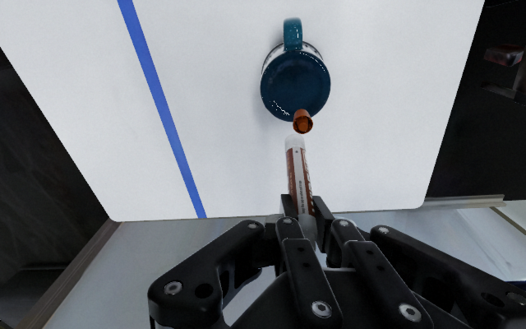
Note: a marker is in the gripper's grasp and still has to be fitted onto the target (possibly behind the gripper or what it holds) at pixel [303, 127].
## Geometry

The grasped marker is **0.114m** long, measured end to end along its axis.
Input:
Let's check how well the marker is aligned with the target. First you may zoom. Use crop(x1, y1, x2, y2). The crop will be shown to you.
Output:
crop(240, 90, 340, 190)
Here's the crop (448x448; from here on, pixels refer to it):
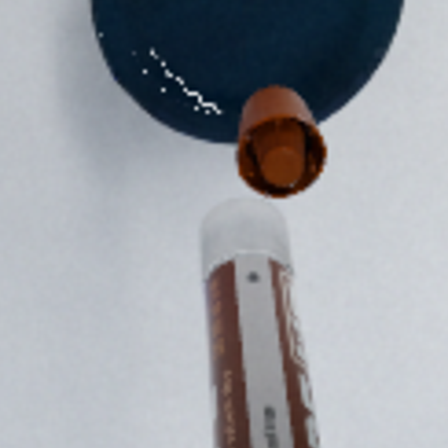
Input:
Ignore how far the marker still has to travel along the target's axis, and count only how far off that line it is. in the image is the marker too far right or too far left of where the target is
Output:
too far left
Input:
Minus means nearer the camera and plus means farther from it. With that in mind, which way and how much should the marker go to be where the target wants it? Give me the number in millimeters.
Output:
-8.0 mm
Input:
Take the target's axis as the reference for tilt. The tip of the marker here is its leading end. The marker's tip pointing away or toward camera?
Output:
toward
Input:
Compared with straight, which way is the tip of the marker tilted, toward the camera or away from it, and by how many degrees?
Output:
Toward the camera, 13°
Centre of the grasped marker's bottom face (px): (242, 232)
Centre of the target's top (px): (283, 168)
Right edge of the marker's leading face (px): (287, 225)
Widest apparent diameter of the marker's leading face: 90 px
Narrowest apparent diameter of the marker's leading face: 68 px
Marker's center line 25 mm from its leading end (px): (252, 319)
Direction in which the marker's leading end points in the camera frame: [0.02, -0.71, 0.70]
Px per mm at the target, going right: 5.0
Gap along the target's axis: 9.9 mm
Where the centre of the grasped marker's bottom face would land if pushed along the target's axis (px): (241, 210)
